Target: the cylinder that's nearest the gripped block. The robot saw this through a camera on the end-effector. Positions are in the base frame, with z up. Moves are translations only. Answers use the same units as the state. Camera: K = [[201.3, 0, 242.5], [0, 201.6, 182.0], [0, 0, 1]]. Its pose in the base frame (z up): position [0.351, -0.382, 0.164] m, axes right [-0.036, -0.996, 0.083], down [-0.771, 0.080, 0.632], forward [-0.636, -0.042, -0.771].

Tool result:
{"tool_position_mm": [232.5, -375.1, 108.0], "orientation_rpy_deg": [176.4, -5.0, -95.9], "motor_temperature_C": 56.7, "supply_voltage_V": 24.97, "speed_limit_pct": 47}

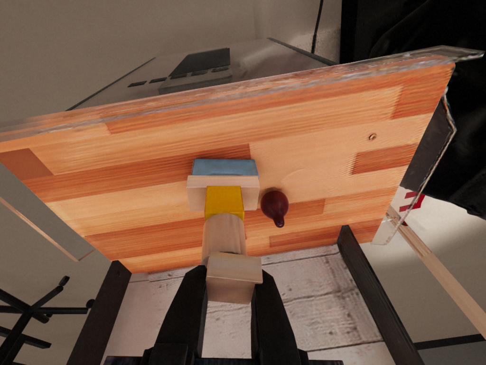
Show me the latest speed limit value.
47%
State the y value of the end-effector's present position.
-375.1 mm
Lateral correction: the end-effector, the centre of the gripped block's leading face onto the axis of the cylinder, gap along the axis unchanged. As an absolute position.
[231.2, -370.8, 108.0]
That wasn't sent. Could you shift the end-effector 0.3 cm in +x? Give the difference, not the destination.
[3.0, 0.0, 0.0]
